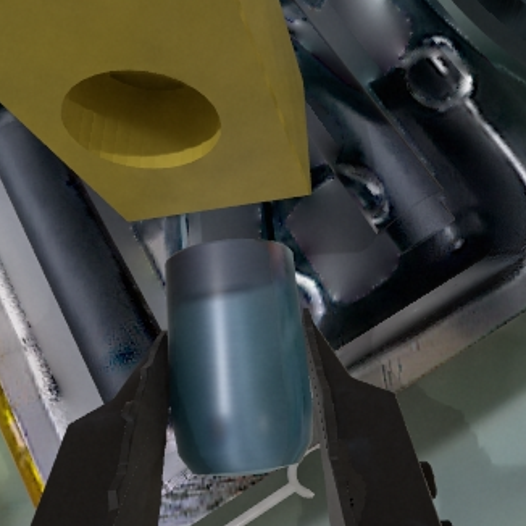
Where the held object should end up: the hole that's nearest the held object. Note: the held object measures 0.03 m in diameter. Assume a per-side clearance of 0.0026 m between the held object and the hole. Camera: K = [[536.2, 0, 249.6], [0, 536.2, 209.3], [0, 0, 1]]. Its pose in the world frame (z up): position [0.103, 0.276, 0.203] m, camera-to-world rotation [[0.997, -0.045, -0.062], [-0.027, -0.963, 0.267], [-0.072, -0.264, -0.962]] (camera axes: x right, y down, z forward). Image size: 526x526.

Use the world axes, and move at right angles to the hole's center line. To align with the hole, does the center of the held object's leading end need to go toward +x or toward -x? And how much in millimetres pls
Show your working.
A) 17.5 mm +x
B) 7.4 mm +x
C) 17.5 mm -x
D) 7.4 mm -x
Move to the right ≈ -21.3 mm, along [0.98, -0.05, -0.20]
Move further from the camera ≈ -17.1 mm, along [-0.20, -0.22, -0.95]
x: -21.3 × 0.98 + -17.1 × -0.2 = -17.5 mm
Final answer: C
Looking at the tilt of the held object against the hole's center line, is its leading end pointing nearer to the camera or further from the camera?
nearer
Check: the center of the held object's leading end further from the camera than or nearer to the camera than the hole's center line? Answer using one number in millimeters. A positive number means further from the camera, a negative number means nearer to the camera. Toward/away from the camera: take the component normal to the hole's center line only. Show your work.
Leading end at [228, 258], hole at [142, 125]
Gap along the axis ≈ 24.0 mm
Pushed straight in, it lands at [229, 172]
Its miss has a component of 40.8 px further from the camera
Scale that way ≈ 2.38 px/mm
Offset = 40.8 / 2.38 = 17.1 mm
Final answer: 17.1
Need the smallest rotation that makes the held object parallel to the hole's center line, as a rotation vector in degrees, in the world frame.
[-7, -1, -4]
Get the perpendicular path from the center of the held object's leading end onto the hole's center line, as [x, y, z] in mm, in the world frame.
[-17.3, 4.8, 20.6]
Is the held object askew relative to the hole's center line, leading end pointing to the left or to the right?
left
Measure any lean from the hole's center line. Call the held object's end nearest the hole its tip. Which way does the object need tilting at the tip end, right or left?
Right
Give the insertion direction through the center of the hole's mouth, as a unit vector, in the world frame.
[0.00, 0.97, -0.23]
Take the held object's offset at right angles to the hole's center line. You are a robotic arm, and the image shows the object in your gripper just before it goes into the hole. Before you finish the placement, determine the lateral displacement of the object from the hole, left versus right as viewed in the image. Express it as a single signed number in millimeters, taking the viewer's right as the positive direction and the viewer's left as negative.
+21.3 mm
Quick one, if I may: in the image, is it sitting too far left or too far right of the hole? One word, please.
right
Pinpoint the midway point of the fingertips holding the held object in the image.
[236, 325]
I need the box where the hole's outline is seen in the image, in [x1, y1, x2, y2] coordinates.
[60, 70, 221, 168]
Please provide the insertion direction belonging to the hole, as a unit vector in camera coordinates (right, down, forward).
[-0.01, -0.88, 0.48]
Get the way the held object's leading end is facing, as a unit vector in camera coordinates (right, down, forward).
[-0.10, -0.93, 0.36]
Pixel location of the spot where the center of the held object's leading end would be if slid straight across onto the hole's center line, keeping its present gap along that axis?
[132, 220]
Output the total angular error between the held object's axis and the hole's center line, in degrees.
9
